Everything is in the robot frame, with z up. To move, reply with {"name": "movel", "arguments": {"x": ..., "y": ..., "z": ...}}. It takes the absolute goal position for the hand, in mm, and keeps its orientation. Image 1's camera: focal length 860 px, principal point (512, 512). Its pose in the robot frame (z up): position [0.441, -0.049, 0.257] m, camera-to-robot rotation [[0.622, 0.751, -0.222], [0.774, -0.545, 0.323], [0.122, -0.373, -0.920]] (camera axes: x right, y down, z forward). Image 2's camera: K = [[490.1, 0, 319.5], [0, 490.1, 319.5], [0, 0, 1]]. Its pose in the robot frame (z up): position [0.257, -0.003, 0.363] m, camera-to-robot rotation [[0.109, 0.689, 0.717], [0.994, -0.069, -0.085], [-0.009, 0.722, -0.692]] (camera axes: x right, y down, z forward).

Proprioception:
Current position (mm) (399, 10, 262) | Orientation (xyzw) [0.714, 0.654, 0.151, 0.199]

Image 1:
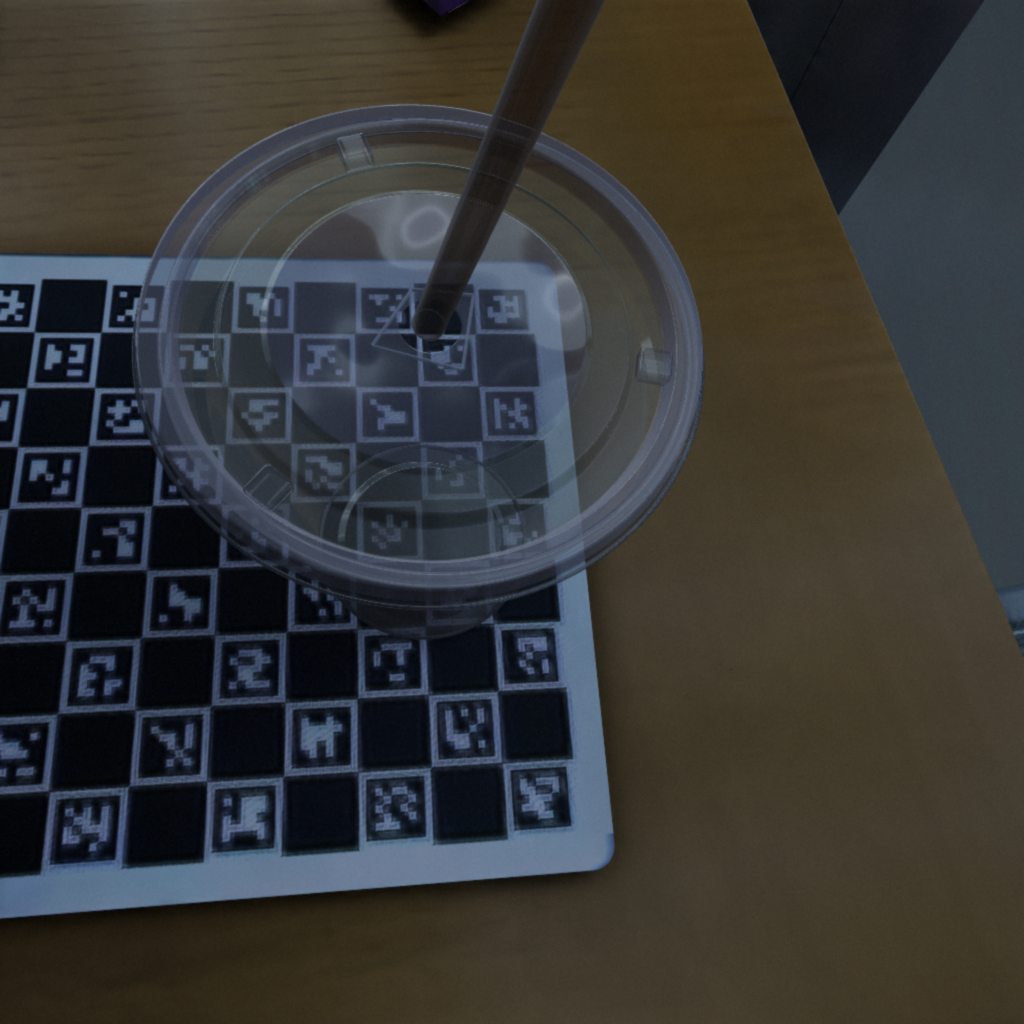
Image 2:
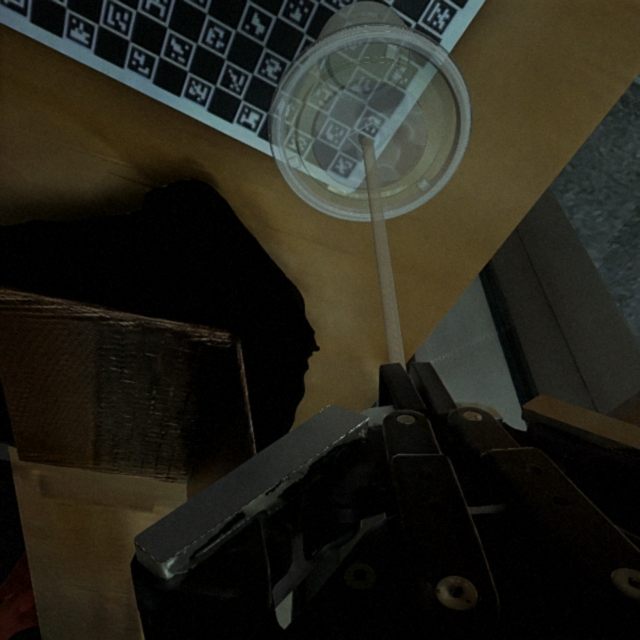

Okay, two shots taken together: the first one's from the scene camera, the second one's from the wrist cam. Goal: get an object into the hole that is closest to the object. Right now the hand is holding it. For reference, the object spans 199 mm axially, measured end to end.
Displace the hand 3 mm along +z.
{"name": "movel", "arguments": {"x": 399, "y": 10, "z": 265}}

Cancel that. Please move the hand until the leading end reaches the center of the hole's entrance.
{"name": "movel", "arguments": {"x": 399, "y": 10, "z": 261}}
